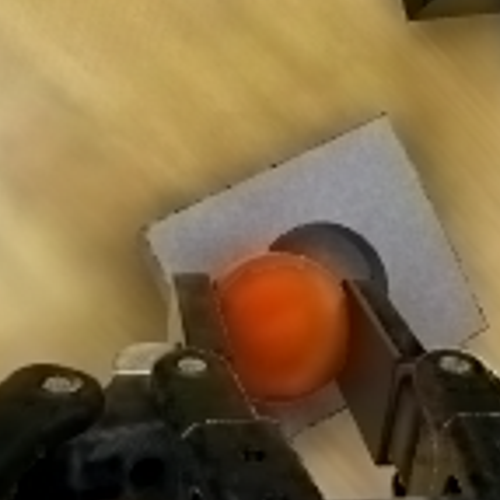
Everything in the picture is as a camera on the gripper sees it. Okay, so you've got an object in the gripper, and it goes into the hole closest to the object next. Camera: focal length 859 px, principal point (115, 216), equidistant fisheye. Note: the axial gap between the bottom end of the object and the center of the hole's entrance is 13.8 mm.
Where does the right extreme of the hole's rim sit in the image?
(388, 289)
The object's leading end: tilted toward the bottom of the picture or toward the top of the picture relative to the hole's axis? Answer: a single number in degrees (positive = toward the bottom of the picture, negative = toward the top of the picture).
-6
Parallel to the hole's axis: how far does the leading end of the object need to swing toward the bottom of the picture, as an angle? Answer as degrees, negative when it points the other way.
6
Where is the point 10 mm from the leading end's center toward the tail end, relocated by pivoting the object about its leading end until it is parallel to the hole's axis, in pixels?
(279, 324)
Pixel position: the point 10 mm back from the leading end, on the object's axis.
(280, 329)
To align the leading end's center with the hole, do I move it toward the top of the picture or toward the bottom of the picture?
up
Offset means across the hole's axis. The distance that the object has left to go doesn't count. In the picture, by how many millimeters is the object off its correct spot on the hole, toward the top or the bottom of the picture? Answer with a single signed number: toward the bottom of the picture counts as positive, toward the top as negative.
+7.8 mm
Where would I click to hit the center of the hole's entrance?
(323, 290)
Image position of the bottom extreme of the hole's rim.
(324, 360)
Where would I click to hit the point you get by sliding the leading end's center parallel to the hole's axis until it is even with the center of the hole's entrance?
(255, 326)
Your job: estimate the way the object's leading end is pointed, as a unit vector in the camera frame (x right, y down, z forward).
[-0.05, 0.03, 1.00]
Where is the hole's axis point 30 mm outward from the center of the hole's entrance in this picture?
(365, 280)
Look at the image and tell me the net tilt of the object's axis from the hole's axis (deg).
7
